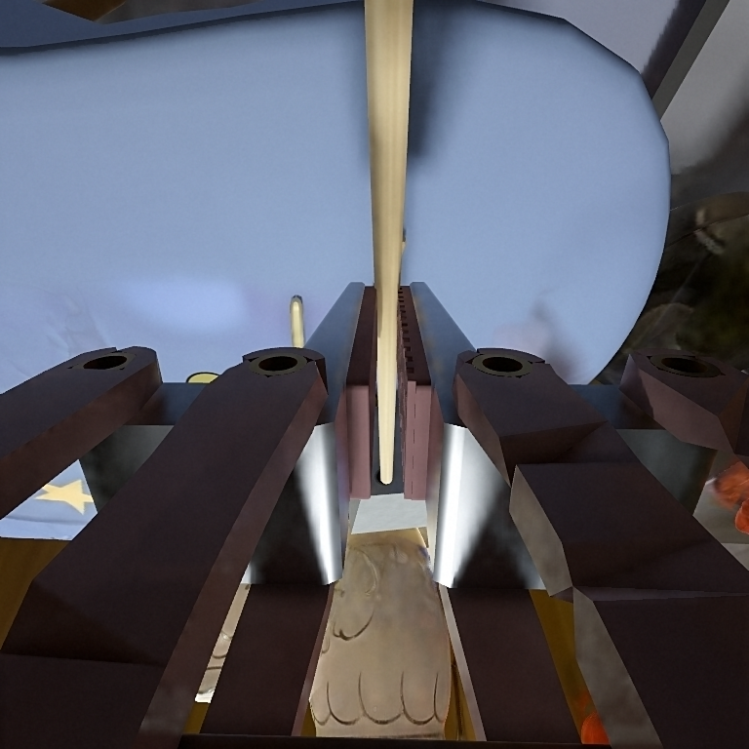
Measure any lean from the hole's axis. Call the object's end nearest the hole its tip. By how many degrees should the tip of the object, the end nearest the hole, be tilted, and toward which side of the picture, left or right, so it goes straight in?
8° to the left
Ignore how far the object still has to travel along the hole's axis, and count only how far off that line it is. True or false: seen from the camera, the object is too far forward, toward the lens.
True
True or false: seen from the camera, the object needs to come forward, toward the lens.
False
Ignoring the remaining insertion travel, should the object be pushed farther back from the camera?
Yes.
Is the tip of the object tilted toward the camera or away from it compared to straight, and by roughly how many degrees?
Away from the camera, 6°
